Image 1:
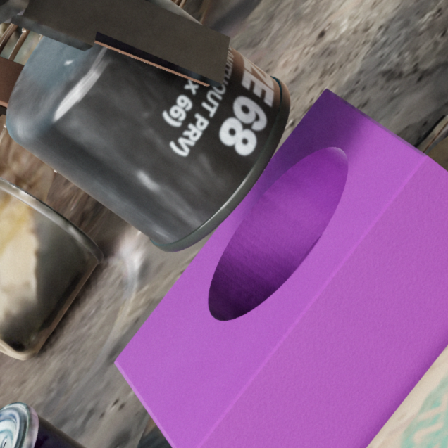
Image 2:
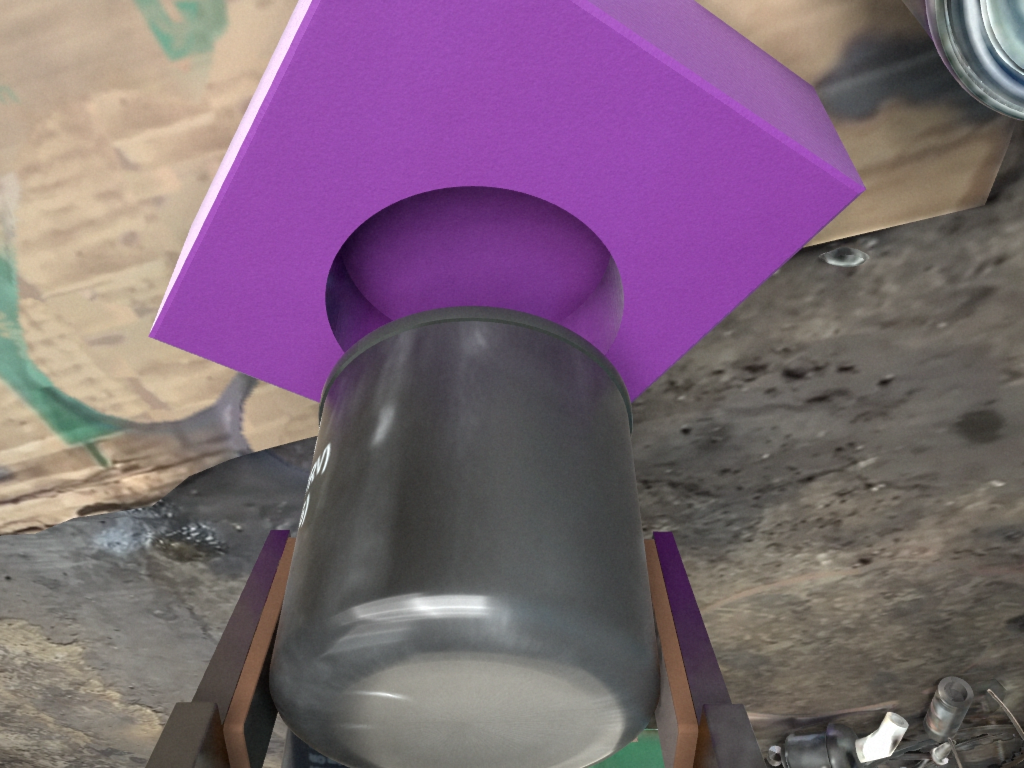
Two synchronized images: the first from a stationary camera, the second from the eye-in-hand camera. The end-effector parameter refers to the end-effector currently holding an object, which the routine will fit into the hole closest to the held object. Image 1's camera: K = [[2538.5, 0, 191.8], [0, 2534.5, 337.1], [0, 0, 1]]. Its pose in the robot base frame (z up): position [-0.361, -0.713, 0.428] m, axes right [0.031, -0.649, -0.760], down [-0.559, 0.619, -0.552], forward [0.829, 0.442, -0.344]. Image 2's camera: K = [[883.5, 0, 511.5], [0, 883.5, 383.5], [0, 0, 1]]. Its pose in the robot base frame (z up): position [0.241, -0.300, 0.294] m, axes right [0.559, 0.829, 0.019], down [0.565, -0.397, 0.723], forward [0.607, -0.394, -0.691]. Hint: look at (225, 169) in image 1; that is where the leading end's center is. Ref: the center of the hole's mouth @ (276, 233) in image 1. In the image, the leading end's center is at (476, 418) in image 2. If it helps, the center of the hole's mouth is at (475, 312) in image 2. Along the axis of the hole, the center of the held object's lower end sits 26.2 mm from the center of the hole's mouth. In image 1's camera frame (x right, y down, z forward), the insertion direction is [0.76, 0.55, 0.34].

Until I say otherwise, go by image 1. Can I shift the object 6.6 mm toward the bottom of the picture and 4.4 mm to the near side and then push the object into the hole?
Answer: Yes. It's already straight, so go ahead.
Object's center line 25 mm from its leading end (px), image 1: (167, 126)
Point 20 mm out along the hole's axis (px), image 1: (231, 198)
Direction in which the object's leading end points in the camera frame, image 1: [0.76, 0.54, 0.37]
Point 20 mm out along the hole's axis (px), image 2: (474, 373)
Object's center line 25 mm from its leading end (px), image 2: (473, 510)
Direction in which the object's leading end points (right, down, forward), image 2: [0.00, -0.71, 0.71]
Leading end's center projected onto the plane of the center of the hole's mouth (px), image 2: (477, 337)
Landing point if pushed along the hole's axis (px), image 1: (285, 214)
